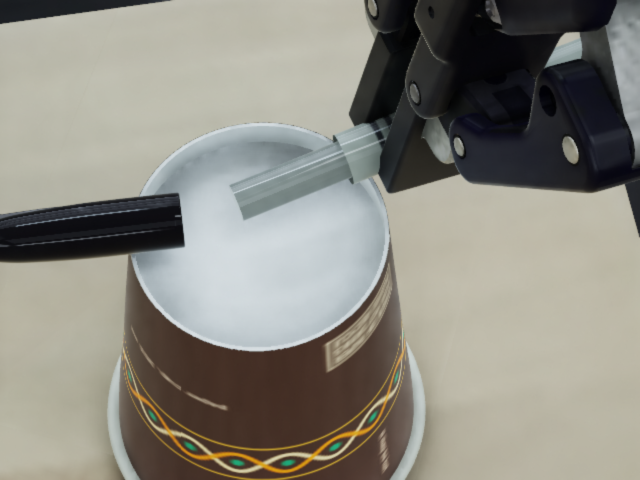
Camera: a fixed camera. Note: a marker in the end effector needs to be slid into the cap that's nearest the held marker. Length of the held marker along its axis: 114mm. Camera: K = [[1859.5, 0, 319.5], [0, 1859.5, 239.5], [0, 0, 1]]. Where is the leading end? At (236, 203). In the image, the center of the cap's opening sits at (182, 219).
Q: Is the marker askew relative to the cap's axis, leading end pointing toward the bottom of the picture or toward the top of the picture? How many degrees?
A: 15 deg down

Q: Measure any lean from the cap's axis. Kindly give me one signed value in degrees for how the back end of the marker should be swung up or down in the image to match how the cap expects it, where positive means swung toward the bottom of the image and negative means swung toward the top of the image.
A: +15°
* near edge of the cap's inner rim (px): (182, 219)
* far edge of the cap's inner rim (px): (182, 219)
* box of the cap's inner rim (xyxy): [179, 197, 184, 242]
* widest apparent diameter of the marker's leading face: 39 px
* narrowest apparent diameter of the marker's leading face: 3 px
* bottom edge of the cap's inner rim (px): (184, 242)
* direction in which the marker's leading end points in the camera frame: [-0.92, 0.38, -0.10]

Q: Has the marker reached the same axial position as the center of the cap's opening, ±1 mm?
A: no
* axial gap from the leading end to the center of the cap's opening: 12.8 mm
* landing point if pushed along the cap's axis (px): (181, 209)
